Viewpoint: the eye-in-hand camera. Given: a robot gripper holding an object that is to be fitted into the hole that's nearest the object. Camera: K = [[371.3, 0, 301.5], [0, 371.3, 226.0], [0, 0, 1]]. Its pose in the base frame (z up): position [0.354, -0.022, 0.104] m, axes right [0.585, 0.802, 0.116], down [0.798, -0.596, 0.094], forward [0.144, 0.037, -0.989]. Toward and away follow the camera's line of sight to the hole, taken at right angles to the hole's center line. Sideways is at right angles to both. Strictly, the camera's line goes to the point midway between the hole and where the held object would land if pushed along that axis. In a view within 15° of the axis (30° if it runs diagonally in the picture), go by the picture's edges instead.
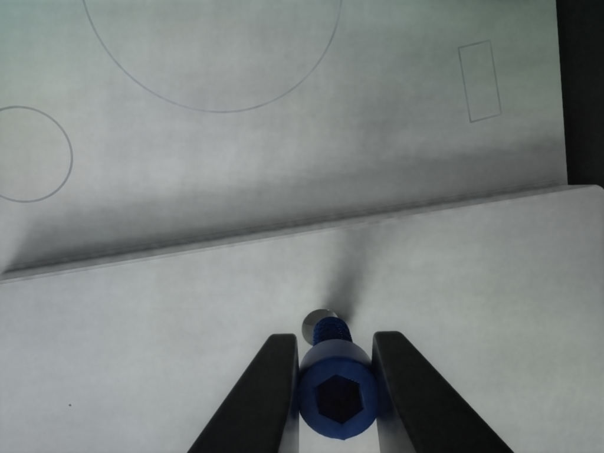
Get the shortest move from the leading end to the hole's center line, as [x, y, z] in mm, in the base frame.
[-1.1, -1.3, 0.0]

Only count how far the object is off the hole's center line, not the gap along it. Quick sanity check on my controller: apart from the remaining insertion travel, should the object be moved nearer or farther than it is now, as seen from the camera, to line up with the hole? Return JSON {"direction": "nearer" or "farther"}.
{"direction": "nearer"}

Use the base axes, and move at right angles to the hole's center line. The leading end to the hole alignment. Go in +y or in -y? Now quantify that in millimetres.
-y, 1.3 mm

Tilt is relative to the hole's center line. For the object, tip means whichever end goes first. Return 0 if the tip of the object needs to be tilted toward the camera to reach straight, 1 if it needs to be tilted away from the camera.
0

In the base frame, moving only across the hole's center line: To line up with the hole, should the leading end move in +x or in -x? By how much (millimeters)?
-x, 1.1 mm

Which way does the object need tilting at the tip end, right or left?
Left

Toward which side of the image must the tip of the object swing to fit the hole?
Left

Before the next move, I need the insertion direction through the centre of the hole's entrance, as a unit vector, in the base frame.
[0.00, 0.00, -1.00]

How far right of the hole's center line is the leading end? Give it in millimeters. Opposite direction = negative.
1.5

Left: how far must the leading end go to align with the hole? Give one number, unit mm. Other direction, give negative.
1.5

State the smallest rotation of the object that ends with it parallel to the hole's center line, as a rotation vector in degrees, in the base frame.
[-6, 8, 0]
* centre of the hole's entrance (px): (321, 328)
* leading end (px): (331, 333)
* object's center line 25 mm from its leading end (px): (337, 386)
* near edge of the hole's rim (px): (313, 311)
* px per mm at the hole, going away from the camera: 4.1
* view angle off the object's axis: 19°
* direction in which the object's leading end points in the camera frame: [0.04, -0.05, 1.00]
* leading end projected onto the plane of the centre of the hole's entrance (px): (328, 328)
